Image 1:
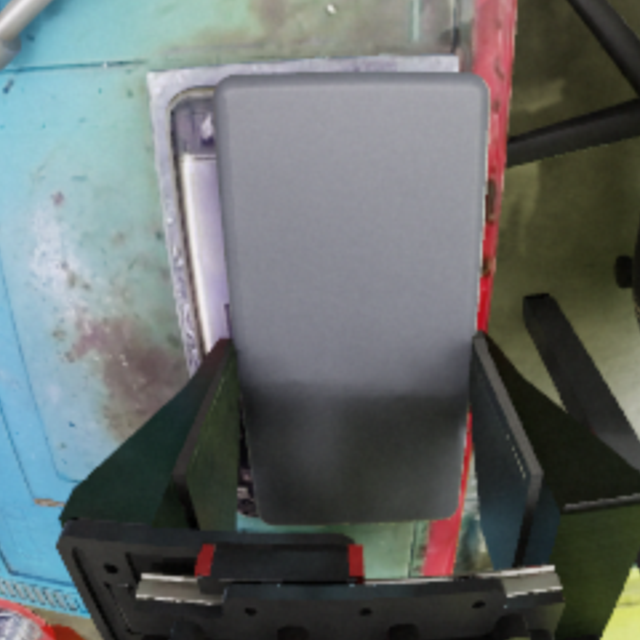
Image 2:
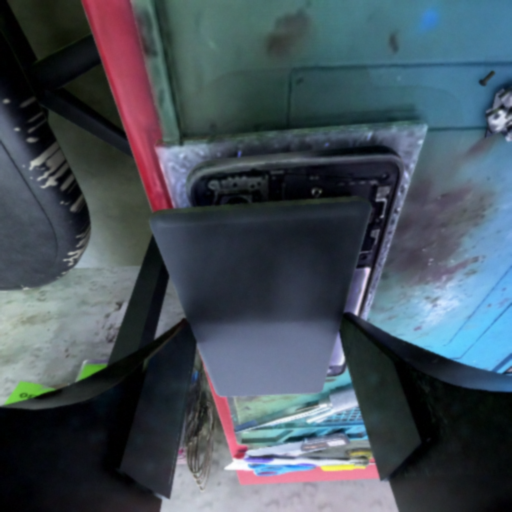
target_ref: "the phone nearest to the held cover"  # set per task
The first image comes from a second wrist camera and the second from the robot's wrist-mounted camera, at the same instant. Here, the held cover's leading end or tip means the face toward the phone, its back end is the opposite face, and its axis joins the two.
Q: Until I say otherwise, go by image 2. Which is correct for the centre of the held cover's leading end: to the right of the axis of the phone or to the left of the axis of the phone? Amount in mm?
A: 14.5 mm left
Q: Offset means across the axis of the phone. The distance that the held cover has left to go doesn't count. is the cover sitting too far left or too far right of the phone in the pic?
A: too far left
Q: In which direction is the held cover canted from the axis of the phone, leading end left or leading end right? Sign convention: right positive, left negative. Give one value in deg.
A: 1
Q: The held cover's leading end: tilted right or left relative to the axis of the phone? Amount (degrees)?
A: 1° right
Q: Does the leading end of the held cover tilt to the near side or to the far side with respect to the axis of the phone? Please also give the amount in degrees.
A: 1° to the near side
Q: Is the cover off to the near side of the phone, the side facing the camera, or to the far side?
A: near
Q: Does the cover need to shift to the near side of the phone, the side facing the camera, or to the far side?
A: far
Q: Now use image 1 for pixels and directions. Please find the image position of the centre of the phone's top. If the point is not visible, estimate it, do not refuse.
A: [303, 301]
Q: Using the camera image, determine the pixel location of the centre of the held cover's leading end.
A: [355, 340]
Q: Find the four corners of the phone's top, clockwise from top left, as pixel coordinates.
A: [177, 157], [415, 149], [413, 418], [217, 421]
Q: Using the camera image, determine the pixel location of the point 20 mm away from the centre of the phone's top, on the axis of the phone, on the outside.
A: [298, 335]
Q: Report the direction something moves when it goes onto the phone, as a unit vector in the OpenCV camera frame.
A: [-0.03, -0.37, 0.93]
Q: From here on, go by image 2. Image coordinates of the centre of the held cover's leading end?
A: [265, 331]
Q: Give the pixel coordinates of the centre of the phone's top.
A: [293, 331]
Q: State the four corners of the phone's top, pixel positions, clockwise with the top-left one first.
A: [218, 279], [373, 267], [344, 366], [241, 373]
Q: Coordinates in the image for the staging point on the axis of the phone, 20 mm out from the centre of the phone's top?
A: [299, 367]
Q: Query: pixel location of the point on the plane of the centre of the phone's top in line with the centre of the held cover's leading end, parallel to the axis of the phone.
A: [264, 322]
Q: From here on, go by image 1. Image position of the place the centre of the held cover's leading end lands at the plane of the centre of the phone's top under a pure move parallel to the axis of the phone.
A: [355, 330]
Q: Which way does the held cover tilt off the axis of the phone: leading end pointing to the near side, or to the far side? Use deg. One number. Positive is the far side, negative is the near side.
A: 1
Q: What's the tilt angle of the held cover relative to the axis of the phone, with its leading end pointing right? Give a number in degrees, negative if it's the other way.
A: -1
